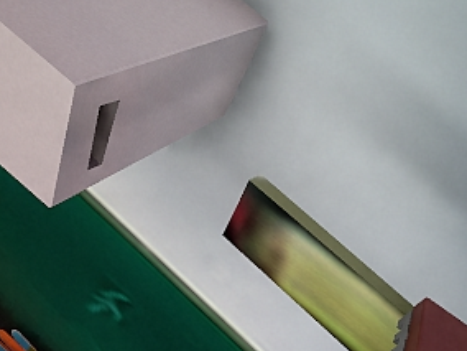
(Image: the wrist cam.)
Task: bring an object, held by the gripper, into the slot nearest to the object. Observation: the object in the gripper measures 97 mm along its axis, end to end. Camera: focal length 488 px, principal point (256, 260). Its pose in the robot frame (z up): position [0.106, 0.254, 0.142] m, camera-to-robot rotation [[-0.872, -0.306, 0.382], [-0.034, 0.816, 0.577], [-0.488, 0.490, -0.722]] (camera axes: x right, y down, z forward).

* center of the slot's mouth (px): (100, 137)
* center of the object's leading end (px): (237, 205)
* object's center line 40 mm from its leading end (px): (379, 330)
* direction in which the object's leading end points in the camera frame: [-0.74, -0.66, 0.10]
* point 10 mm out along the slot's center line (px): (133, 165)
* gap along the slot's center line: 34.6 mm
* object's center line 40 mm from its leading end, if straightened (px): (381, 326)
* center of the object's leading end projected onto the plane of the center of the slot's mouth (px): (119, 105)
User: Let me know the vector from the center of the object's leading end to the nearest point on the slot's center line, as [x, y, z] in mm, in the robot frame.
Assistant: [3.7, 7.1, 3.4]
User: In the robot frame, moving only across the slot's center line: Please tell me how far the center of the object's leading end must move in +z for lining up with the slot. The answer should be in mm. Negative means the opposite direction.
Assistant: 3.4
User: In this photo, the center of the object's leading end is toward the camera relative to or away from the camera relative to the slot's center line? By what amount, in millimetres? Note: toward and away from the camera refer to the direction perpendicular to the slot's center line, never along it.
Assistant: toward, 2.9 mm
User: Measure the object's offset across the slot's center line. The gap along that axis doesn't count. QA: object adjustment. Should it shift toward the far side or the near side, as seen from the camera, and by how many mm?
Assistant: Far side, 2.9 mm
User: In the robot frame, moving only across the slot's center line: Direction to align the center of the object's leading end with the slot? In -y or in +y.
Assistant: +y
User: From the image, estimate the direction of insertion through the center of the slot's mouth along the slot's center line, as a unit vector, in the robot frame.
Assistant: [0.89, -0.46, 0.00]
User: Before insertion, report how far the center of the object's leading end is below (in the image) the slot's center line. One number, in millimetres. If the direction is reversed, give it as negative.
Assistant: -8.2
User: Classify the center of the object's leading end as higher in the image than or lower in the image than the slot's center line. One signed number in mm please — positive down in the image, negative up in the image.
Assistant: -8.2
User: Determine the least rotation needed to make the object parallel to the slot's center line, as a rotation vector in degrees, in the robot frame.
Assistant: [-1, -2, 0]
